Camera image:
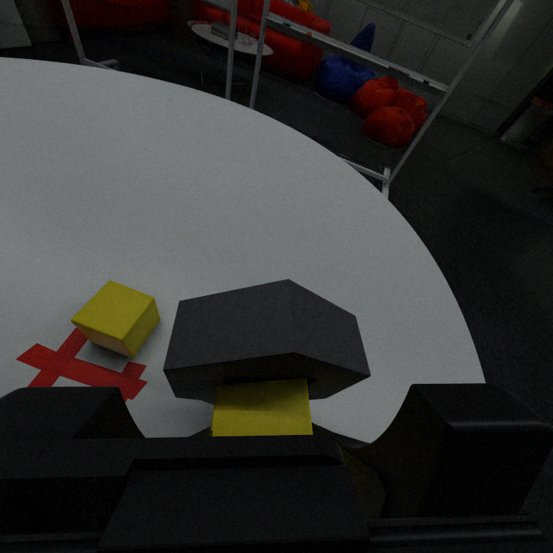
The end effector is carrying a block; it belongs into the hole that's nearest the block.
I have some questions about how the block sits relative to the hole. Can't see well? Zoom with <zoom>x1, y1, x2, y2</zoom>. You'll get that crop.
<zoom>180, 290, 390, 500</zoom>
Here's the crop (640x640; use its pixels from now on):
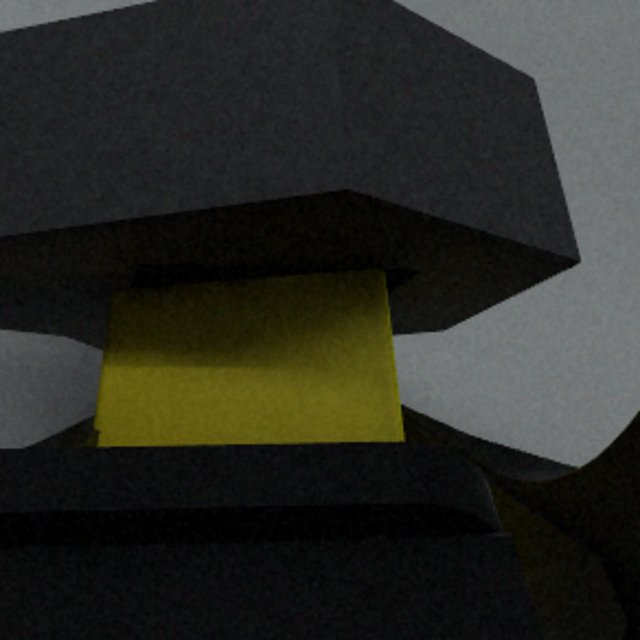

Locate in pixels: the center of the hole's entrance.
(257, 299)

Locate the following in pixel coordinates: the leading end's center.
(261, 322)

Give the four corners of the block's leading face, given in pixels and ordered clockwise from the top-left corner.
(109, 284), (384, 264), (383, 352), (166, 368)

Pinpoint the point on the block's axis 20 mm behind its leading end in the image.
(262, 438)

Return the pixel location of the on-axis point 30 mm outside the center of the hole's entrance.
(258, 479)

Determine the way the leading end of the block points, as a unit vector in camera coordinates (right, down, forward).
[-0.04, -0.71, 0.70]

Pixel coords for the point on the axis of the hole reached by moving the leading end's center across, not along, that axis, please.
(257, 322)

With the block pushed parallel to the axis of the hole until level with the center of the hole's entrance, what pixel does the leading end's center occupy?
(261, 300)

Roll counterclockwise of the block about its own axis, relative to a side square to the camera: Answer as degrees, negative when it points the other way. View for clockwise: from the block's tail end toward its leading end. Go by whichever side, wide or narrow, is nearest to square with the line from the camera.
6.4

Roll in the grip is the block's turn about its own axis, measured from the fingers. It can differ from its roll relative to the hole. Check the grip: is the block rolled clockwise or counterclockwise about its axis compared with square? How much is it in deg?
Counterclockwise, 7.7°

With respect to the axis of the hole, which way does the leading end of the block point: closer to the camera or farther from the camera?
Farther

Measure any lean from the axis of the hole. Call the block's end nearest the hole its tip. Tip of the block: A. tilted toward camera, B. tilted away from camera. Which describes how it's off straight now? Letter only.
B

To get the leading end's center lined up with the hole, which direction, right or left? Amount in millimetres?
Left, 0.8 mm

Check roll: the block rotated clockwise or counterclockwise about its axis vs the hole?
Counterclockwise

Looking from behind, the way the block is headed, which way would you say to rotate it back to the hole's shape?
Clockwise.
